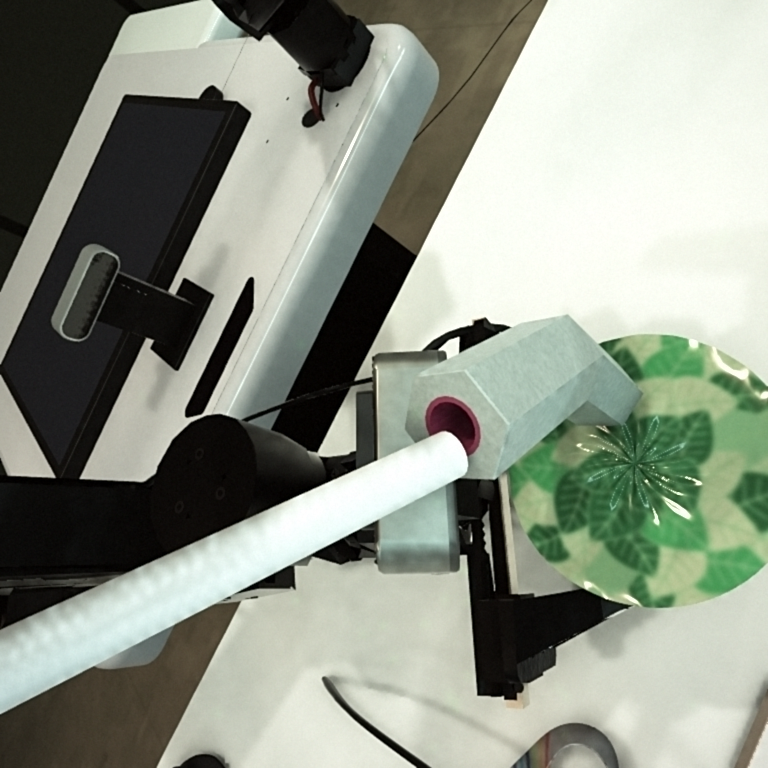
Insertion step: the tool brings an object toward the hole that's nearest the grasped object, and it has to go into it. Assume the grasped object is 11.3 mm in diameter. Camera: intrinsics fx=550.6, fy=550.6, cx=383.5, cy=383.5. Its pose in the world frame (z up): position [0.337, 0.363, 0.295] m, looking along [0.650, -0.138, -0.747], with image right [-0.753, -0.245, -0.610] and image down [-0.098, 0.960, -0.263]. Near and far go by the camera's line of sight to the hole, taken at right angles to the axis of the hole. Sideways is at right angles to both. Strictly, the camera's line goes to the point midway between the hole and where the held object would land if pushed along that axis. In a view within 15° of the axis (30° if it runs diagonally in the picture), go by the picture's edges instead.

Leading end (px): (450, 454)
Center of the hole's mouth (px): (451, 427)
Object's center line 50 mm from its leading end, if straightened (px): (287, 571)
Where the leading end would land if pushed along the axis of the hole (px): (460, 447)

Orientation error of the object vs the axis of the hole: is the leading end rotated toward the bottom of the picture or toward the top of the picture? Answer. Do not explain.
Down

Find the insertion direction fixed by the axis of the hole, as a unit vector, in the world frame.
[0.00, -0.55, -0.83]

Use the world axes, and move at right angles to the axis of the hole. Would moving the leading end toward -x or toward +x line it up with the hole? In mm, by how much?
+x, 1.7 mm

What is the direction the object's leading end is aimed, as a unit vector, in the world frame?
[-0.26, -0.55, -0.79]

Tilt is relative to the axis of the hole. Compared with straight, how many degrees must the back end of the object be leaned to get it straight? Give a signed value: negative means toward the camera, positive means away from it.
-13°

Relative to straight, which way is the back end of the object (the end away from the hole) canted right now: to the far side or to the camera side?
Far side

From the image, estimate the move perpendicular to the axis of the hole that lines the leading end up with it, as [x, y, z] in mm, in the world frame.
[1.7, -4.2, 2.8]
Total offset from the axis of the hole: 5.3 mm
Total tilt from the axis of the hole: 15°
